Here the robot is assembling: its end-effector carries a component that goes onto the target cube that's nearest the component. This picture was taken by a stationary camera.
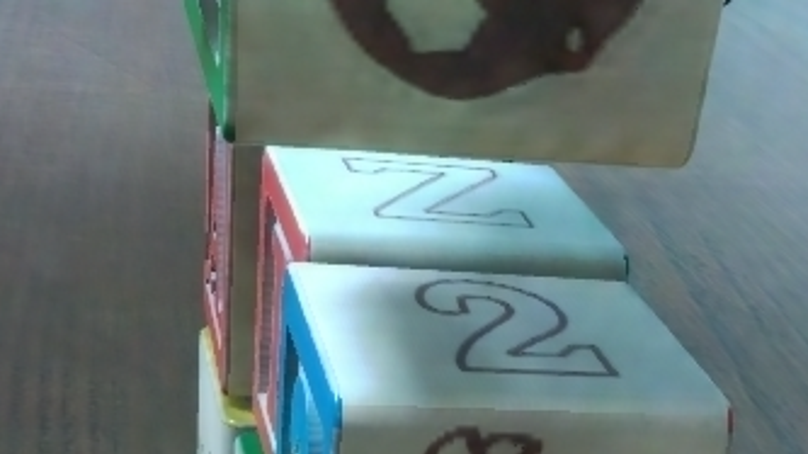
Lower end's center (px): [421, 89]
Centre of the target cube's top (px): [499, 326]
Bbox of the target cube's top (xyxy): [282, 253, 742, 408]
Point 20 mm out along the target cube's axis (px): [533, 56]
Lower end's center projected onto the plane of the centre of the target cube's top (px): [400, 321]
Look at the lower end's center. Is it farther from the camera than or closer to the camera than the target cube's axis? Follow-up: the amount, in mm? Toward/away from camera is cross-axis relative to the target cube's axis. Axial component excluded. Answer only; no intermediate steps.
Closer, 1.8 mm
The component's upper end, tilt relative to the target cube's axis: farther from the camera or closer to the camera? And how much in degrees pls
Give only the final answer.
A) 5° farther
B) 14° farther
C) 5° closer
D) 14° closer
C
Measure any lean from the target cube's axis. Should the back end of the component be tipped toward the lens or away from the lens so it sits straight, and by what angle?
Away from the lens, 5°
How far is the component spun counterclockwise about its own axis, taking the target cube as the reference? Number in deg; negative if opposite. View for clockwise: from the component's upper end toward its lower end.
1
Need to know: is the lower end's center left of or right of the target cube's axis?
Left
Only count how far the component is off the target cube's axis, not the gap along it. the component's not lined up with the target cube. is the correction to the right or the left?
to the right
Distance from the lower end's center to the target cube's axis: 7.8 mm
